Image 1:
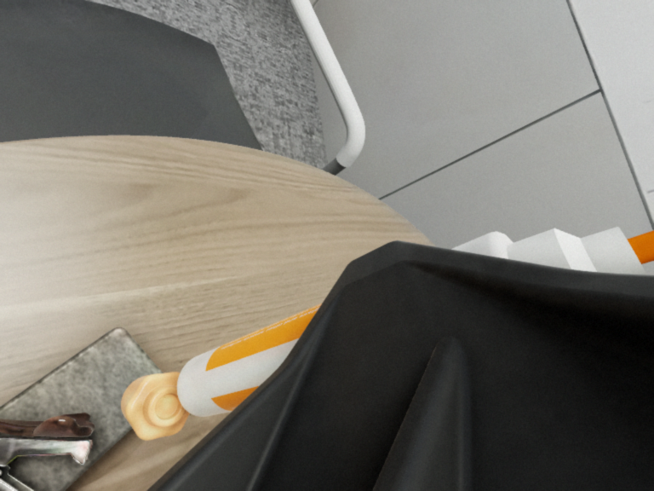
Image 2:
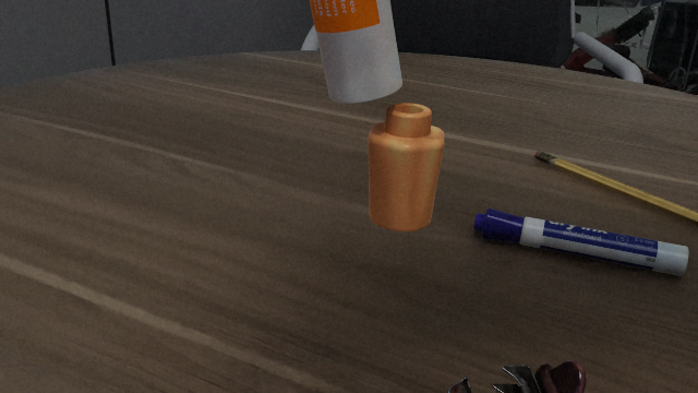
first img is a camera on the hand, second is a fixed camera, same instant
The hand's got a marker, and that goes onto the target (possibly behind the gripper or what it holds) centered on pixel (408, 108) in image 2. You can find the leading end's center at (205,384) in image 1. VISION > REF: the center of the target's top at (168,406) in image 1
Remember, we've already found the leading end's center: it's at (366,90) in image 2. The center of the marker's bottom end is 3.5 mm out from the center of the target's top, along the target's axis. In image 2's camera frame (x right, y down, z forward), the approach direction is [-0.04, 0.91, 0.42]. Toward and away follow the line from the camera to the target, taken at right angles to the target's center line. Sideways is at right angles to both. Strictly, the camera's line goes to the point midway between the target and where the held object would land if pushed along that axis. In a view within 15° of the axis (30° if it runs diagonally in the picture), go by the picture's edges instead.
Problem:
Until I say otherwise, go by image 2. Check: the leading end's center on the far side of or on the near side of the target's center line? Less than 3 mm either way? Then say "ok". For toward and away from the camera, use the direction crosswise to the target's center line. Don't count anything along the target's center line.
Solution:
ok

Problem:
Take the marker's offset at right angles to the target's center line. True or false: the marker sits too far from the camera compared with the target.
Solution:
True

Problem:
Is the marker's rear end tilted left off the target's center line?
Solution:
yes

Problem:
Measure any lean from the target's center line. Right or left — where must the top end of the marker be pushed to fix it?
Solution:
It must be pushed to the right.

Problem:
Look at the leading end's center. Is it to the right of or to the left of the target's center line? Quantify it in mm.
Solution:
10.4 mm left

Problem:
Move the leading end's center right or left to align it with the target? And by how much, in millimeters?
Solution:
10.4 mm right

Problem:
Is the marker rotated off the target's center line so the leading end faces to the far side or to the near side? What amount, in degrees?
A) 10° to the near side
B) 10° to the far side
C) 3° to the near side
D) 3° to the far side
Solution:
D
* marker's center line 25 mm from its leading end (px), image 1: (253,369)
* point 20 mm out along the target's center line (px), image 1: (190,414)
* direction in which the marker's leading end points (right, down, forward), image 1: [-0.71, 0.39, 0.58]
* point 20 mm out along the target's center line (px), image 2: (416,22)
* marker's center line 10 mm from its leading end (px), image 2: (358,49)
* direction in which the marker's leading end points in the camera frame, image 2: [0.18, 0.88, 0.44]
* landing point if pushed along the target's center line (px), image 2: (365,104)
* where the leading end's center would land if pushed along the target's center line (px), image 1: (201,383)

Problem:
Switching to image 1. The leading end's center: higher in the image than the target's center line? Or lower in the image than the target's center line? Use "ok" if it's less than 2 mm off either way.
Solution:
higher
